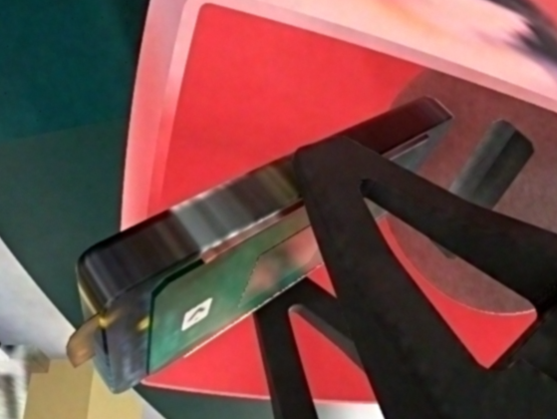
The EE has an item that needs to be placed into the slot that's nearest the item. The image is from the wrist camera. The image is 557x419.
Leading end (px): [406, 160]
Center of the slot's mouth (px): [473, 193]
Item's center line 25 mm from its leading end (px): [358, 188]
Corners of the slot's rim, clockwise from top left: [498, 112], [537, 147], [452, 263], [421, 231]
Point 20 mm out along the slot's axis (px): [440, 210]
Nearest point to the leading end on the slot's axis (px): [442, 209]
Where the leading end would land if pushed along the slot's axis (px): [439, 149]
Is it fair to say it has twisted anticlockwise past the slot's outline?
No
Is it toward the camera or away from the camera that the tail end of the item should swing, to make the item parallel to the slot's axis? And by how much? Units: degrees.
Away, 1°
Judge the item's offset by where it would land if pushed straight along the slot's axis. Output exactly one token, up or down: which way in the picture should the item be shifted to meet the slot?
down
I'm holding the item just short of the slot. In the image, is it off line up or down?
up
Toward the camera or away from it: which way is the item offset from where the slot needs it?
Away
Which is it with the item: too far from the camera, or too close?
Too far from the camera, 6.6 mm.
